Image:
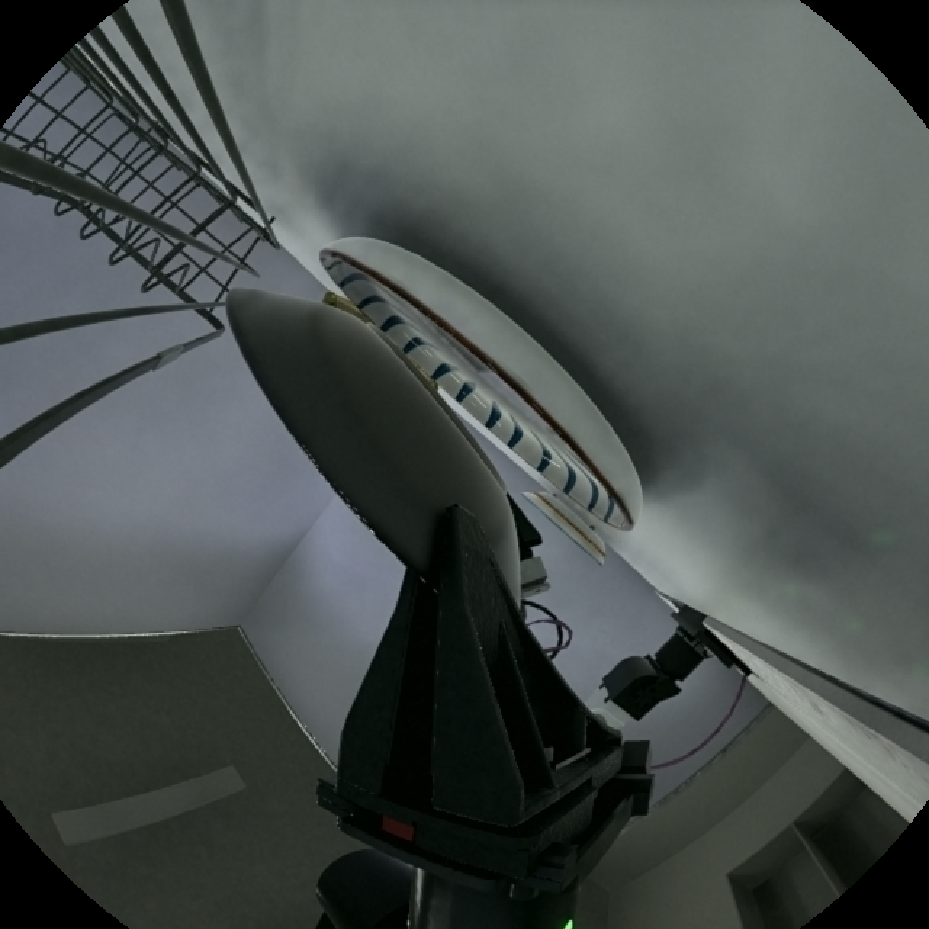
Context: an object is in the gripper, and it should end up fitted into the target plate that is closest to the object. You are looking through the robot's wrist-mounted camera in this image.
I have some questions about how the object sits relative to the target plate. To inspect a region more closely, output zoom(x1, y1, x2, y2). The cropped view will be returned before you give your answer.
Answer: zoom(230, 30, 810, 610)
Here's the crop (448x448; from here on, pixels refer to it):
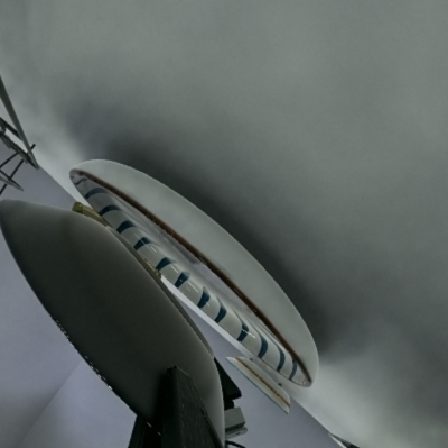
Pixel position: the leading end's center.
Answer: x=160, y=292
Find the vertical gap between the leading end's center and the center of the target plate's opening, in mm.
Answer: 15.2
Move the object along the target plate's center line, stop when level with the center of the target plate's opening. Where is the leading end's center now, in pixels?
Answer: x=176, y=273
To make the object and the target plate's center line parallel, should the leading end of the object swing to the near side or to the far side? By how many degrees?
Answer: 3.7° to the near side
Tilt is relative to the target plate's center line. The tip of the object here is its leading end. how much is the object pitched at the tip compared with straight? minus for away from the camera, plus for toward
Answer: -3.7°
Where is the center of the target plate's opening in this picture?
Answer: x=185, y=283
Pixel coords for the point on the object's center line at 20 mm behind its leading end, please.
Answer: x=135, y=312
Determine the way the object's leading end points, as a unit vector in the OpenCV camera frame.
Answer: [0.77, -0.64, 0.04]
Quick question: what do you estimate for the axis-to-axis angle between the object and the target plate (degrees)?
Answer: 9.8
